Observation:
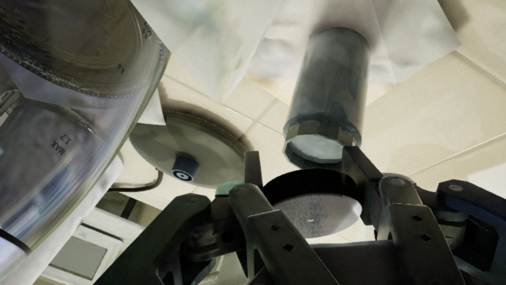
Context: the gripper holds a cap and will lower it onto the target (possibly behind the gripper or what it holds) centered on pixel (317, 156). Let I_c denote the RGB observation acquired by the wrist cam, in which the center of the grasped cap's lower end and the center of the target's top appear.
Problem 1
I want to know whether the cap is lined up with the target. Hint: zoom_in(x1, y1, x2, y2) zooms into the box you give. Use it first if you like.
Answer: zoom_in(260, 80, 440, 260)
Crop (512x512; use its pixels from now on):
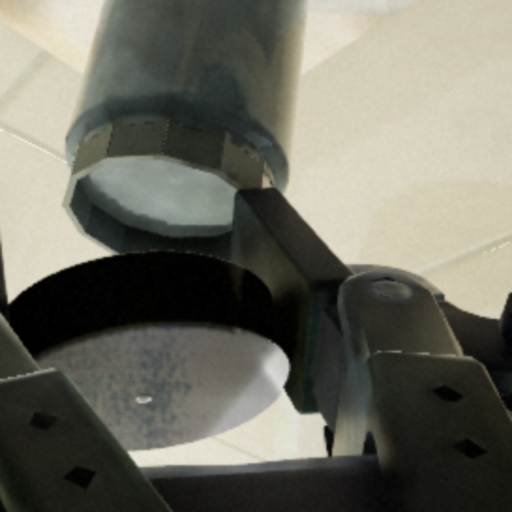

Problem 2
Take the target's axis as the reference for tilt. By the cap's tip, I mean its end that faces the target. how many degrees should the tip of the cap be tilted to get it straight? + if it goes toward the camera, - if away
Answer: +3.6°

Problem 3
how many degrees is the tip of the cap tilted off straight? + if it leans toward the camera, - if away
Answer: -3.6°

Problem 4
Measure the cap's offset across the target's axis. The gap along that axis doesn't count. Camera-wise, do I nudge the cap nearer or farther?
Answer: farther

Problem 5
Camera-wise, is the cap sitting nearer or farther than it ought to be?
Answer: nearer

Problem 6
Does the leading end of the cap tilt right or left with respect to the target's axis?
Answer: Left

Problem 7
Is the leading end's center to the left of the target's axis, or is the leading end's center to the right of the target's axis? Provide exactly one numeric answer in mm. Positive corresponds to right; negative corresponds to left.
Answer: -1.6

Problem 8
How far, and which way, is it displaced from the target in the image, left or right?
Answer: 1.6 mm left

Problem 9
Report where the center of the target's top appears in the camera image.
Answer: (163, 217)

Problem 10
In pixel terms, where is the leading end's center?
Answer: (132, 326)

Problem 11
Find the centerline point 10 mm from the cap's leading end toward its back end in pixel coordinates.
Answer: (142, 383)

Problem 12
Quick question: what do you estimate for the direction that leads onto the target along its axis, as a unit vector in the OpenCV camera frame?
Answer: [0.26, -0.80, 0.54]

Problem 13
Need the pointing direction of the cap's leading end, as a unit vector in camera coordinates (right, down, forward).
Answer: [-0.04, -0.79, 0.62]

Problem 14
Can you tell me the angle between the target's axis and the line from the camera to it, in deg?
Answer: 57.1

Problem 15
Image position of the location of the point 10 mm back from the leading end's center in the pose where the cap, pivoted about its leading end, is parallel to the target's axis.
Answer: (121, 383)

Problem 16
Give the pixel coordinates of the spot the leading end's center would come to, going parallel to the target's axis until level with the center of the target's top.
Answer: (161, 183)
